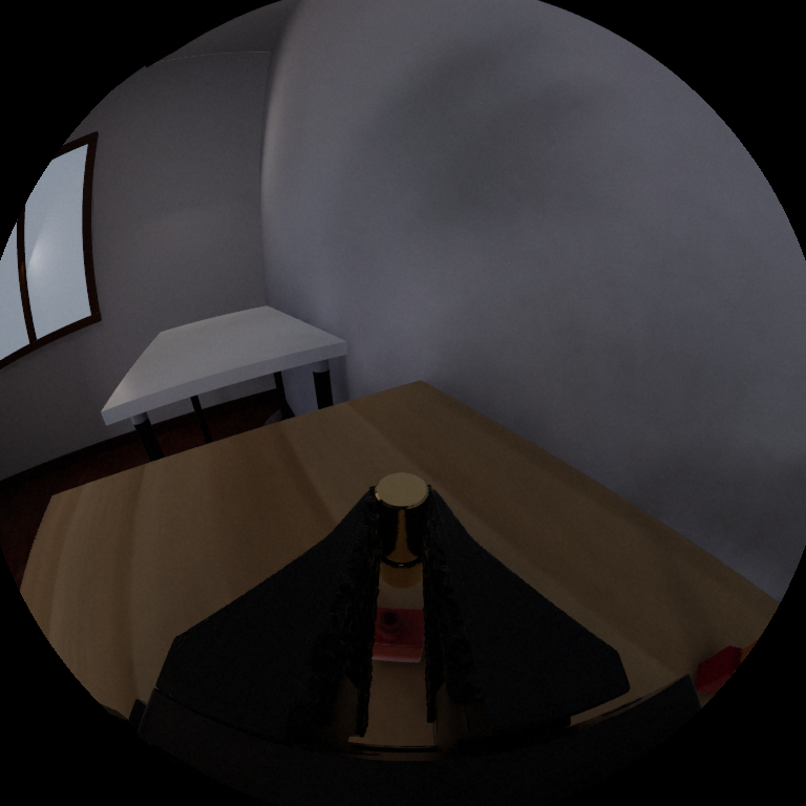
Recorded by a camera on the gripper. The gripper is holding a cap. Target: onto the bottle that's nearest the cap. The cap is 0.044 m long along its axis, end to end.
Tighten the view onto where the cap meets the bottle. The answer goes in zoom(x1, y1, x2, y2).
zoom(310, 520, 500, 710)
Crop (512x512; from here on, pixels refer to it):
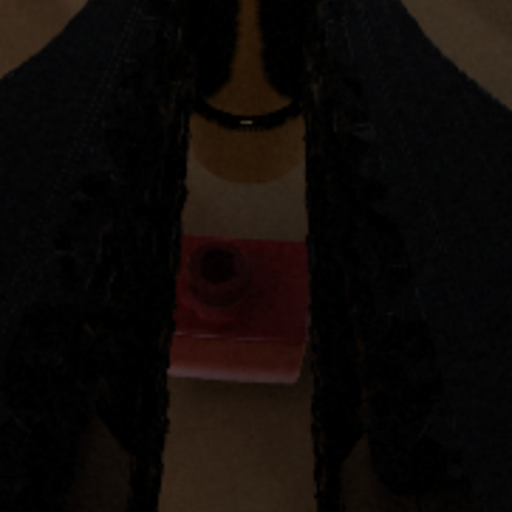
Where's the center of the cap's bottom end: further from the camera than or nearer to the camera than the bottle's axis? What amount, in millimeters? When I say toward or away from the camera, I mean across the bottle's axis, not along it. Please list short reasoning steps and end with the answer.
Bottom at [249, 133], bottle at [217, 266]
Gap along the axis ≈ 32.6 mm
Pushed straight on, it lands at [250, 220]
Its miss has a component of 43.6 px further from the camera
Scale that way ≈ 5.05 px/mm
Offset = 43.6 / 5.05 = 8.6 mm
Answer: Further, 8.6 mm
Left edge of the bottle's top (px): [186, 267]
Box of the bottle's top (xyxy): [186, 240, 248, 292]
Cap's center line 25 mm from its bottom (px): [249, 27]
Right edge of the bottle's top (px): [248, 264]
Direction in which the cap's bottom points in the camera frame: [0.00, 0.89, 0.45]
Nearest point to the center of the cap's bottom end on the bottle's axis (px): [208, 187]
